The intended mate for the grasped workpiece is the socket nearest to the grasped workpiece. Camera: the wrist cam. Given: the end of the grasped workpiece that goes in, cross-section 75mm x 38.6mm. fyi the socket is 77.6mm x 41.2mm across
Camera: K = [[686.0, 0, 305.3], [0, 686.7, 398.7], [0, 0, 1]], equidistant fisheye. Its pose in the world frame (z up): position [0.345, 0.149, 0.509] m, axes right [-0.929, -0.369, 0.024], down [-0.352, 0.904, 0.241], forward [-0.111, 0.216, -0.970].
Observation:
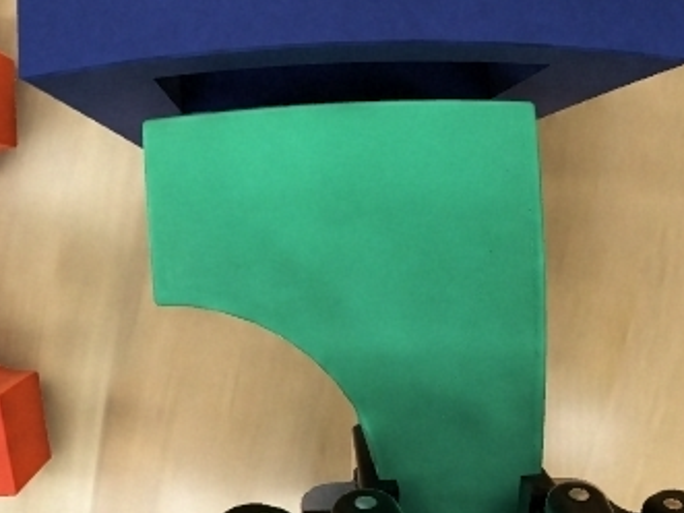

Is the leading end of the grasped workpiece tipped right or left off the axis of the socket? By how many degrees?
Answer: 0°

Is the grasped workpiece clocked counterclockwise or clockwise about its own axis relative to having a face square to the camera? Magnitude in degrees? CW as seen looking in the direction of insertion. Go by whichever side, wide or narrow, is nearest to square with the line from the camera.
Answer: clockwise, 5°

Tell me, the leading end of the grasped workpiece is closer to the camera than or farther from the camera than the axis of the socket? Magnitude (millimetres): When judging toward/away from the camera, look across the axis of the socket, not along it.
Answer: Hard to tell from this view: probably between 9 mm closer and 1 mm farther. I'd look again from closer, or from another side.

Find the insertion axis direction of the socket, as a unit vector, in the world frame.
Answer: [0.43, -0.90, 0.00]

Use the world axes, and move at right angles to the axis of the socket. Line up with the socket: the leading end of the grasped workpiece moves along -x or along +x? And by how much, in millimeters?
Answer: -x, 3 mm

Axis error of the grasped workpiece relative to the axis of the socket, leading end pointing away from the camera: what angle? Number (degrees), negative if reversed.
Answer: 0

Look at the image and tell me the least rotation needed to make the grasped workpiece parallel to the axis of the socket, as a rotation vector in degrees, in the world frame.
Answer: [0, 0, 0]
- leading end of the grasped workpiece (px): (334, 116)
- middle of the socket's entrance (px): (348, 84)
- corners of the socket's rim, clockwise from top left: (152, 78), (551, 64), (491, 99), (182, 113)
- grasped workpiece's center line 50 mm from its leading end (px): (349, 347)
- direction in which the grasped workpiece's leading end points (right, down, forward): [-0.07, -0.97, -0.24]
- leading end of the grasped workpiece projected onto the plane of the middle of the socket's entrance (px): (332, 81)
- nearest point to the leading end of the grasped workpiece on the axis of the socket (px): (350, 118)
